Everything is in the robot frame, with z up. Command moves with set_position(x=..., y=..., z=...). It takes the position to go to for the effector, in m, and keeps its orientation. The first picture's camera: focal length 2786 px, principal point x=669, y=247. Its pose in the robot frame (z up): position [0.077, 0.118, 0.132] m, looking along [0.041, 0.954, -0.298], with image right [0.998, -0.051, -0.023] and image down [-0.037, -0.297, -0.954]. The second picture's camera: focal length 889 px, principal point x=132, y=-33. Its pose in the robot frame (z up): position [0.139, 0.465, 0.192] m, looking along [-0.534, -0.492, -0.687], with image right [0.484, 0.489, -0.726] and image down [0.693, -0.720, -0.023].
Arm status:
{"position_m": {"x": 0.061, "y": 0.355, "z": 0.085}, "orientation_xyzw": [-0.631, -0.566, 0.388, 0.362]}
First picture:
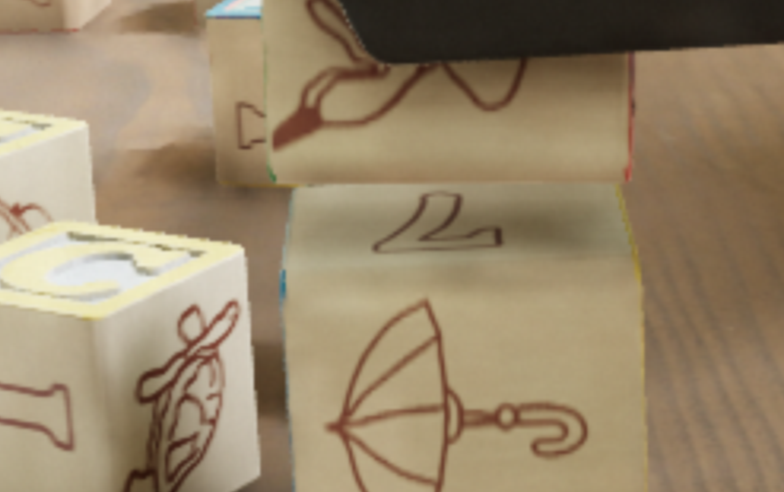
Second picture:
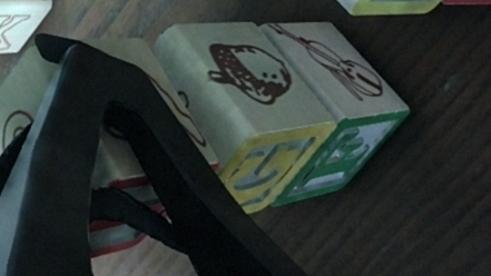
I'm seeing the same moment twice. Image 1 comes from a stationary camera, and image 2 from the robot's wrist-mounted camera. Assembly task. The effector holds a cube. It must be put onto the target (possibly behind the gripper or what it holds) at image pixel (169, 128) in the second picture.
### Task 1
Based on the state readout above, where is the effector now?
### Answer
{"x": 0.061, "y": 0.355, "z": 0.085}
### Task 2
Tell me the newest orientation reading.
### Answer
[-0.631, -0.566, 0.388, 0.362]
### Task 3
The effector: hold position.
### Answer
set_position(x=0.061, y=0.355, z=0.085)
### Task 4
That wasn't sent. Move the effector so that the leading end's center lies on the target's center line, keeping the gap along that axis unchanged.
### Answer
set_position(x=0.060, y=0.357, z=0.085)
